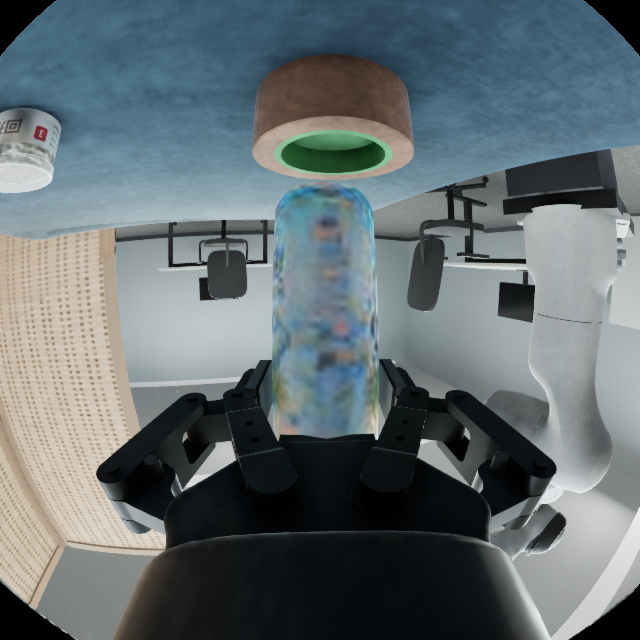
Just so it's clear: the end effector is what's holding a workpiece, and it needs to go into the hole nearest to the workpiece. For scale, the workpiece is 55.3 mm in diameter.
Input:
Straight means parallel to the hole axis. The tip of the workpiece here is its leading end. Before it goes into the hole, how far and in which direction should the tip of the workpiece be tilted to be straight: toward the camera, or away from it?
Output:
14.7° toward the camera
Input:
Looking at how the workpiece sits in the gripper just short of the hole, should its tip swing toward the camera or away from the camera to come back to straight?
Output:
Its tip should swing 14.7° toward the camera.
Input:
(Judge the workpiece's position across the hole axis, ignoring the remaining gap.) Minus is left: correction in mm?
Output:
6 mm
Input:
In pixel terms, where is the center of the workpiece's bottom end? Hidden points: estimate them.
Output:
(323, 204)
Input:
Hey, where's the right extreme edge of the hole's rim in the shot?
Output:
(384, 158)
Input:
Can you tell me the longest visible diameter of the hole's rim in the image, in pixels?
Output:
104
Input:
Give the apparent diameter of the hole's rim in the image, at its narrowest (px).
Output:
39
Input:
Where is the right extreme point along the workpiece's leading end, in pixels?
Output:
(367, 204)
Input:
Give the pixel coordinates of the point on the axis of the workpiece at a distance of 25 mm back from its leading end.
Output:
(324, 243)
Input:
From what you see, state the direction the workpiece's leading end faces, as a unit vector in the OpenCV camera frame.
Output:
[-0.01, -1.00, 0.09]
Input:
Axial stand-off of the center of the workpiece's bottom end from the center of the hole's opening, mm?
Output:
30 mm
